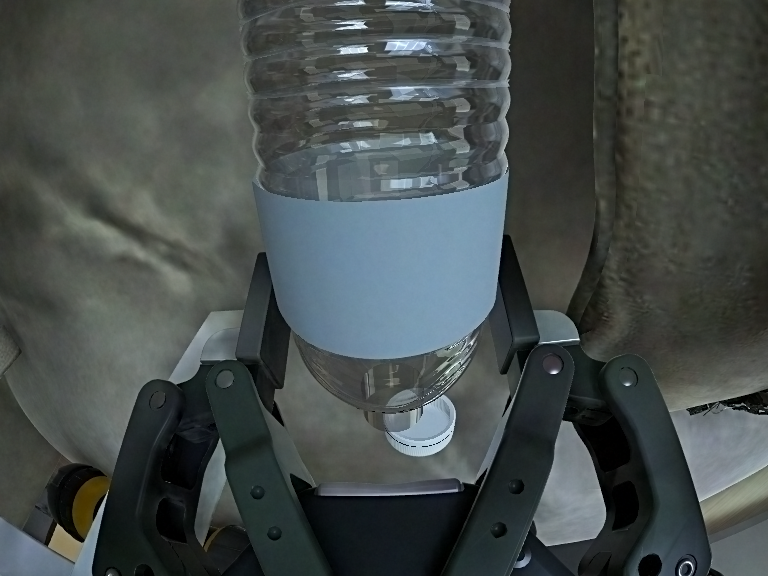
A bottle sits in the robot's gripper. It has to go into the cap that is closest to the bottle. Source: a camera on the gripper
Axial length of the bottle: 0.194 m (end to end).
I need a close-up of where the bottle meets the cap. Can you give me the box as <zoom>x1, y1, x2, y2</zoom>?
<zoom>270, 180, 590, 500</zoom>
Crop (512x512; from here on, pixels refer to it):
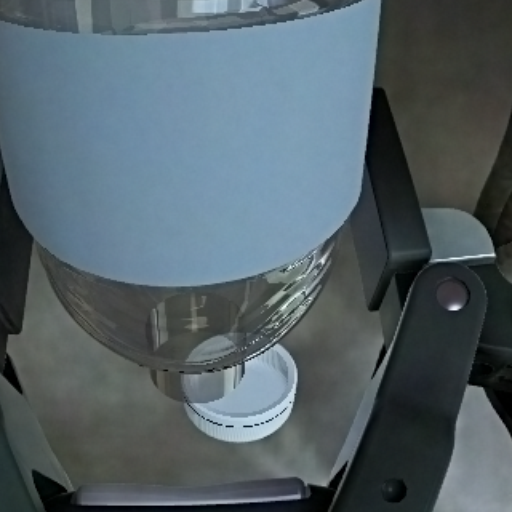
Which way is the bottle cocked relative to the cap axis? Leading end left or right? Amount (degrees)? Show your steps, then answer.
Leading end at (197, 366)
50 mm back along its center line: (188, 195)
If it were straight, that would be at (187, 195)
The difference has a component of 0.8 px right
At about 5.22 px/mm, that's 0.8 / 5.22 = 0.2 mm
Its rear end leans asin(0.2 / 50) = 0° that way
Answer: 0 degrees
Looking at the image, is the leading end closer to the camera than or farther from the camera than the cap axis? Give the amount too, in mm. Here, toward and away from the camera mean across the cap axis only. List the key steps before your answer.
Leading end at (197, 366), cap at (239, 372)
Gap along the axis ≈ 1.2 mm
Pushed straight in, it lands at (197, 369)
Its miss has a component of 4.3 px farther from the camera
Scale that way ≈ 3.13 px/mm
Offset = 4.3 / 3.13 = 1.4 mm
Answer: farther, 1.4 mm
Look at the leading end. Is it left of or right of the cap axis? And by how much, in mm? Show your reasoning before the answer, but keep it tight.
Leading end at (197, 366), cap at (239, 372)
Gap along the axis ≈ 1.2 mm
Pushed straight in, it lands at (197, 369)
Its miss has a component of 41.7 px left
Scale that way ≈ 4.14 px/mm
Offset = 41.7 / 4.14 = 10.1 mm
Answer: left, 10.1 mm
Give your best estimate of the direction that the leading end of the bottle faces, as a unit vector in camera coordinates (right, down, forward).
[0.05, 0.85, 0.53]
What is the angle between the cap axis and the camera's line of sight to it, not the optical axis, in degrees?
40 degrees
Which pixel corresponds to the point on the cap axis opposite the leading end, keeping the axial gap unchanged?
(239, 369)
